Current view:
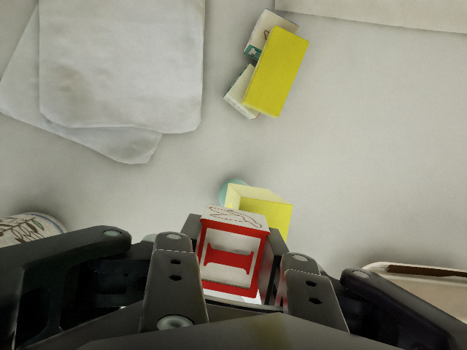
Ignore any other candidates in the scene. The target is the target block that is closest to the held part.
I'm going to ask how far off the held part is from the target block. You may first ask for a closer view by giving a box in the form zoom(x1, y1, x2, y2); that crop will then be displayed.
zoom(130, 150, 330, 350)
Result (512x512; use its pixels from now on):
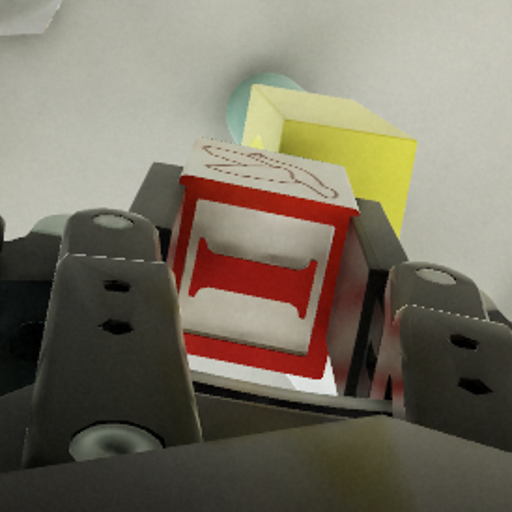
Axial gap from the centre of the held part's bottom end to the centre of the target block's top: 11.3 mm

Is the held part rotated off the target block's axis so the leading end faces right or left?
Right
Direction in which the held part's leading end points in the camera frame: [0.01, -0.13, 0.99]

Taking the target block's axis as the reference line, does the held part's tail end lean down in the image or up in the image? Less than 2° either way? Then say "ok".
ok
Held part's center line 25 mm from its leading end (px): x=253, y=268
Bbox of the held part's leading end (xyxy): [166, 135, 346, 310]
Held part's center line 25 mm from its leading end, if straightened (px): x=273, y=265
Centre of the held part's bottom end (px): x=255, y=223
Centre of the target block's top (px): x=340, y=197

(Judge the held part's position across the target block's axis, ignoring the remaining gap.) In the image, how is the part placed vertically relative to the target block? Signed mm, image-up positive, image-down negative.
-1.7 mm

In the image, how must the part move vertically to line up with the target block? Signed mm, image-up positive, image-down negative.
+1.7 mm
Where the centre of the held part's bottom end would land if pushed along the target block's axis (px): x=248, y=208

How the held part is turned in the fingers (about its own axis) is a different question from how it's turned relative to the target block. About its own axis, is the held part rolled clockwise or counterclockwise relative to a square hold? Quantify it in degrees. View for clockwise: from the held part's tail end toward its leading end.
Clockwise, 1°
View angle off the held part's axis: 17°
